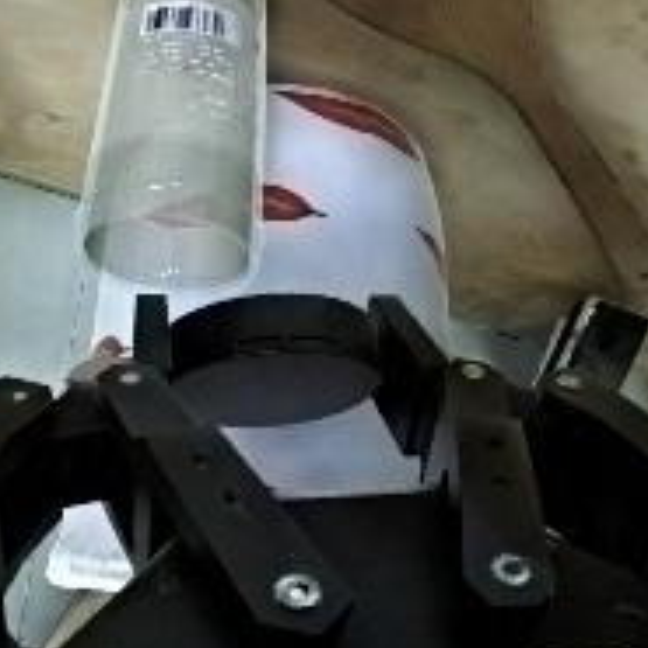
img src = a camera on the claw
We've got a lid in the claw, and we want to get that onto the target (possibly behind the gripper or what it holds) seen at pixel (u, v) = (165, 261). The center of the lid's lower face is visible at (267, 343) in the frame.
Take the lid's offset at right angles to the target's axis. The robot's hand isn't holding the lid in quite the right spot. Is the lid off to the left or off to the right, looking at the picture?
It's off to the right.

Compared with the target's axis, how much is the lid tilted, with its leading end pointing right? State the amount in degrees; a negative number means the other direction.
-7

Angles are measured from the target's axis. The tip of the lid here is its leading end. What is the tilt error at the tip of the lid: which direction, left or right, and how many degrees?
Left, 7°

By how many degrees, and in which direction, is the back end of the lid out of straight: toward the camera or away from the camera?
3°, toward the camera

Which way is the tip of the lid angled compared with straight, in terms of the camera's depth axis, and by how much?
Away from the camera, 3°

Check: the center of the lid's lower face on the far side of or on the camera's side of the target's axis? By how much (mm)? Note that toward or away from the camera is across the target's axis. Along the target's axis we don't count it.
Camera's side, 0.7 mm

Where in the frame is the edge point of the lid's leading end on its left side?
(156, 346)

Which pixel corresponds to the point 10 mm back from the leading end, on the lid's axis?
(270, 383)

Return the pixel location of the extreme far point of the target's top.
(168, 300)

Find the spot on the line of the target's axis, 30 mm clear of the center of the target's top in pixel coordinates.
(152, 377)

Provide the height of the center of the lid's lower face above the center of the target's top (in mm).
19.6 mm

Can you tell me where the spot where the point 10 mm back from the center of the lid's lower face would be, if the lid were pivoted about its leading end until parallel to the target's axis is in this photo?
(264, 384)

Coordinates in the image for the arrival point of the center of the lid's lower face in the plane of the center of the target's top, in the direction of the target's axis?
(270, 268)
